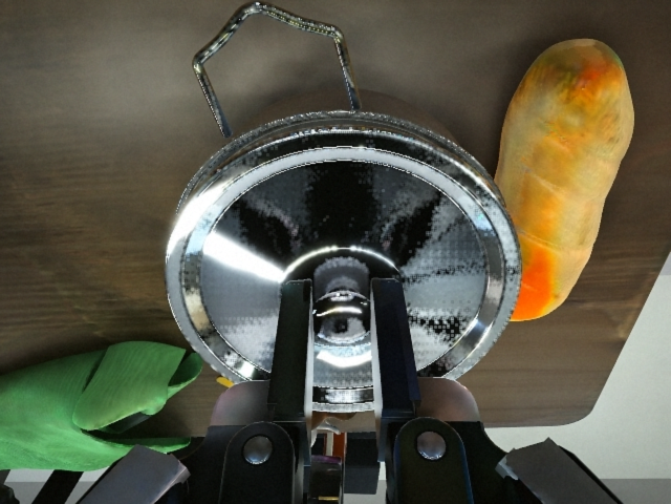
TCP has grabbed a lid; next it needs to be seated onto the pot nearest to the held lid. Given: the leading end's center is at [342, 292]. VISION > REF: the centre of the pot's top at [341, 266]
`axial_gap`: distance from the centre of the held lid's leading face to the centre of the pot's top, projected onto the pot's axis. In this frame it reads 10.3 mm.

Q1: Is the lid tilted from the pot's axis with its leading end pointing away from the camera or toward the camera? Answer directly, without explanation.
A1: Away
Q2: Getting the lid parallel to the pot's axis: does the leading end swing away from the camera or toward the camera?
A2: Toward
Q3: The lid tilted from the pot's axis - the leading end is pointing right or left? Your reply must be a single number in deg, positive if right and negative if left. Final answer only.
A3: -1
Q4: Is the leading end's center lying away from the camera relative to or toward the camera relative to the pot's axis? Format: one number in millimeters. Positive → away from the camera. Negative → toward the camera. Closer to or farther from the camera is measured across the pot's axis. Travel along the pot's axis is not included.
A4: 0.2
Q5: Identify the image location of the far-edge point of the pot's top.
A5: [339, 363]
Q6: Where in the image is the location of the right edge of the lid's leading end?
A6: [491, 293]
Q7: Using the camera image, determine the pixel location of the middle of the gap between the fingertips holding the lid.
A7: [343, 304]
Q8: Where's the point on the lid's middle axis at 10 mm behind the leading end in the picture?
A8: [343, 315]
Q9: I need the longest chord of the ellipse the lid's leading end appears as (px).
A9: 304 px
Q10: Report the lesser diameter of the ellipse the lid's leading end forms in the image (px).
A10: 241 px
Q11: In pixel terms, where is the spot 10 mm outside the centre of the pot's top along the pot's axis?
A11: [340, 291]
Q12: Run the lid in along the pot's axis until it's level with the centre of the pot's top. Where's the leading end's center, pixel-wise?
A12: [343, 267]
